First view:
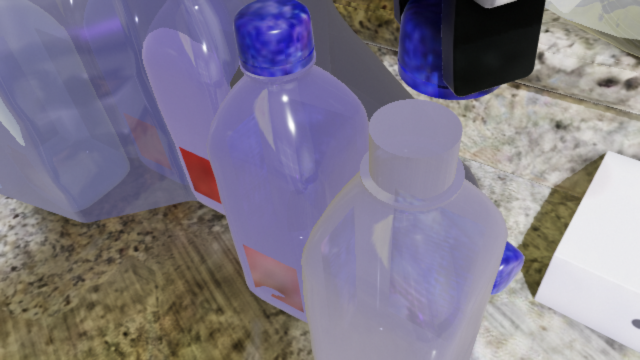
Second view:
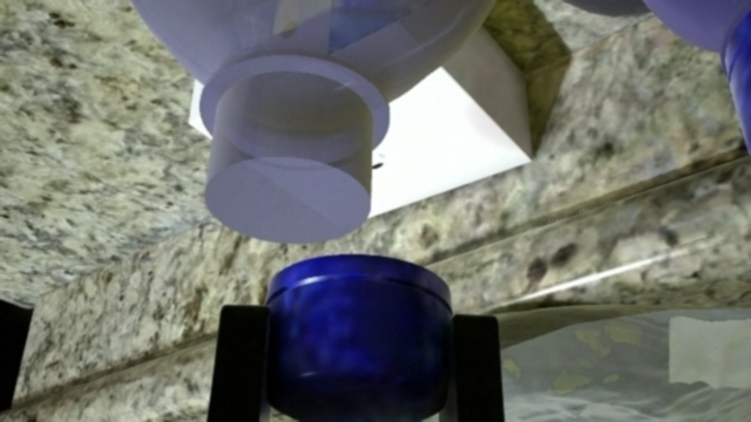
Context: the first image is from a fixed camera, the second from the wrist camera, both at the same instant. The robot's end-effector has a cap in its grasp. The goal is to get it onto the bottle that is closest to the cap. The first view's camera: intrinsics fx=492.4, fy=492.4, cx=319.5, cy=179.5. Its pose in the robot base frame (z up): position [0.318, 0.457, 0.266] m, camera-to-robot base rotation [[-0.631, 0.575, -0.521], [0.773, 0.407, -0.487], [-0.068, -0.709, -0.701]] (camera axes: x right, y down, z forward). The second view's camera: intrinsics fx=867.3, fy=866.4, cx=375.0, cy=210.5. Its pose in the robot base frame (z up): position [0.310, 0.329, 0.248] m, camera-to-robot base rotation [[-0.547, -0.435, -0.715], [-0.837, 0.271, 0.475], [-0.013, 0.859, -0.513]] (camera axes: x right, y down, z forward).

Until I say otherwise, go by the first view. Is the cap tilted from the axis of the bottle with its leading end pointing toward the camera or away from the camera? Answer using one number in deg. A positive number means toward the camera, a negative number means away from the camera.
-1
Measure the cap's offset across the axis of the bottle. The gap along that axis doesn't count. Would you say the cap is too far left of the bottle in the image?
No
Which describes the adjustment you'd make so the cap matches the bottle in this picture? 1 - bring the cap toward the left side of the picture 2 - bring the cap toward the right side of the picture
1
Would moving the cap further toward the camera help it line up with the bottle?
Yes
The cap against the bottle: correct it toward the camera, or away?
toward the camera
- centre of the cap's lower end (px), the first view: (450, 68)
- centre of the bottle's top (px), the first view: (414, 126)
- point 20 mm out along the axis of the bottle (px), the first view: (420, 63)
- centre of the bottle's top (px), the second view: (288, 204)
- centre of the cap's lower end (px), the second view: (359, 296)
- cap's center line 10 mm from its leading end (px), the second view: (357, 352)
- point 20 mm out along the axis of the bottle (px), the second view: (279, 322)
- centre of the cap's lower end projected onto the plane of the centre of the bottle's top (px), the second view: (360, 253)
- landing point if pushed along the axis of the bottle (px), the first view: (447, 92)
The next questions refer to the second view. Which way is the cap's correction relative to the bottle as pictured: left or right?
Left
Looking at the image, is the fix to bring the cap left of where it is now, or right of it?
The fix is to bring it left.
